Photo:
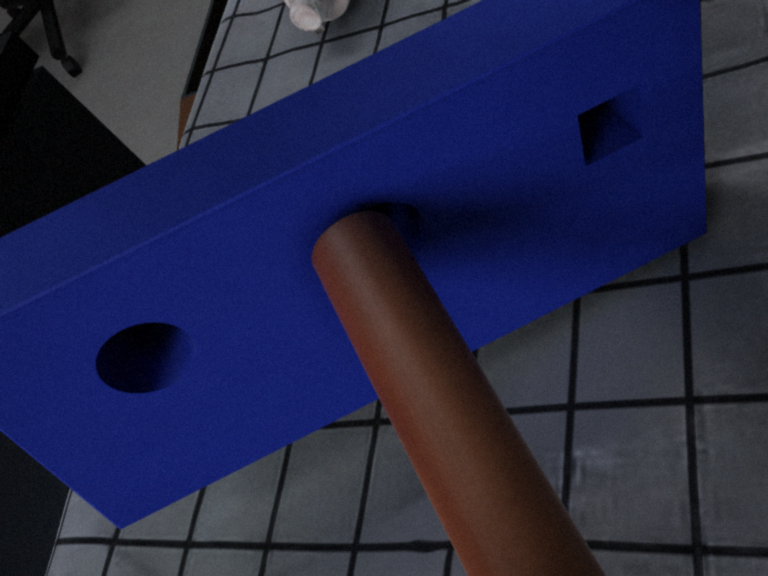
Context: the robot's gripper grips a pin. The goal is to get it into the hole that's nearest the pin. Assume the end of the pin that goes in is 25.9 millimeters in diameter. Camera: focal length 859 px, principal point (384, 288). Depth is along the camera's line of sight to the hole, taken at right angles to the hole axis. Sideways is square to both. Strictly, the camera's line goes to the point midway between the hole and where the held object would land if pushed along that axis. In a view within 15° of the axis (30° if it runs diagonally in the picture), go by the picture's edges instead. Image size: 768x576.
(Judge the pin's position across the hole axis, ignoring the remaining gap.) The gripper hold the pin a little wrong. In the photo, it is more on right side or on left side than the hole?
Left side

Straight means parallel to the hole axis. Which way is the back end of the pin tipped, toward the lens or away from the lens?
Away from the lens

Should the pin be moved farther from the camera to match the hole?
Yes
